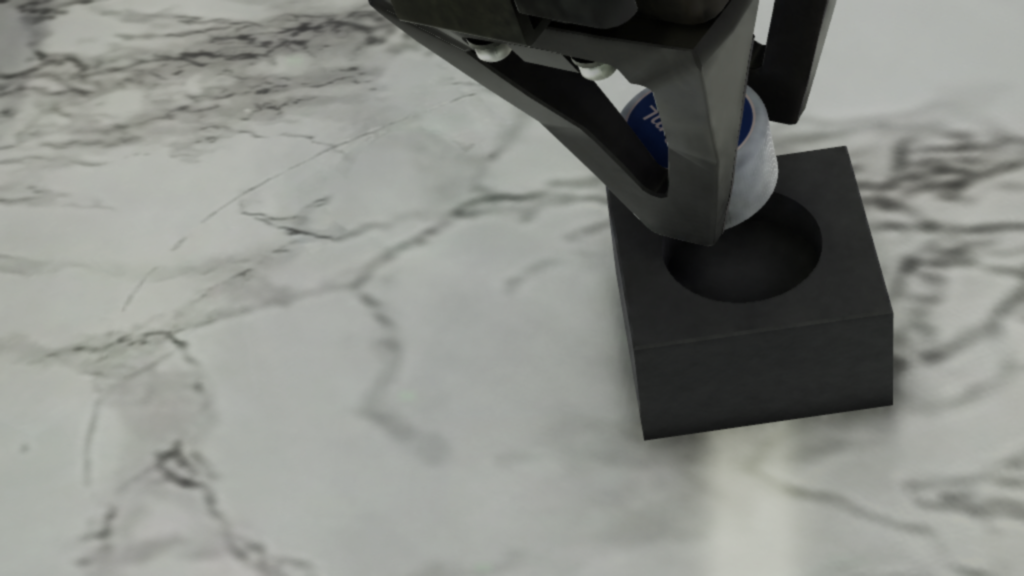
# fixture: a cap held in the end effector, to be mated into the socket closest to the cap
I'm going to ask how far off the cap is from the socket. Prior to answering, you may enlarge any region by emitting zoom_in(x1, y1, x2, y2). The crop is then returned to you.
zoom_in(530, 0, 950, 420)
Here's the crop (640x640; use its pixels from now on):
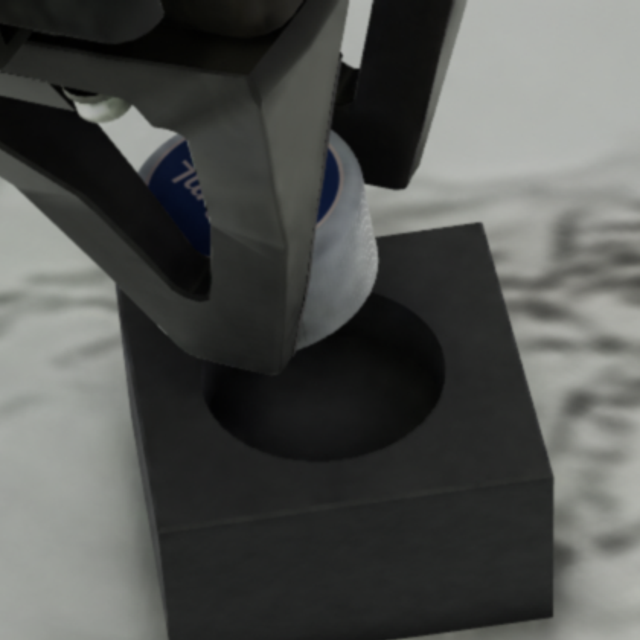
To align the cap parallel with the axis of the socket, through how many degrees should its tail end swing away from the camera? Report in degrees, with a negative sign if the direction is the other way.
+1
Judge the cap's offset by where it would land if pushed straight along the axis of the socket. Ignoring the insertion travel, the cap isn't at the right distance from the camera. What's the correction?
Bring it closer to the camera.
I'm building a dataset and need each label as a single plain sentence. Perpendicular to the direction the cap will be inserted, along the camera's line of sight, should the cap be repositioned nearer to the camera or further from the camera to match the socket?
It should be repositioned nearer to the camera.
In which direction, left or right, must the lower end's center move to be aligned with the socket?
right
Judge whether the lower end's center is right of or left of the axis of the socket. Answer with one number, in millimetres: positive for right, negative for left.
-7.2
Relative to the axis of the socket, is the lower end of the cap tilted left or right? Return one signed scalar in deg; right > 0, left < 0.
+5
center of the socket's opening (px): (322, 371)
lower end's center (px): (259, 272)
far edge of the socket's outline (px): (315, 287)
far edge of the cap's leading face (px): (254, 189)
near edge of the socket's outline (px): (329, 461)
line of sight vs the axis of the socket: 44 deg
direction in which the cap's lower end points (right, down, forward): [0.20, 0.66, 0.73]
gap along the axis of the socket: 14.1 mm
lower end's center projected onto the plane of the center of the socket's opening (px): (265, 349)
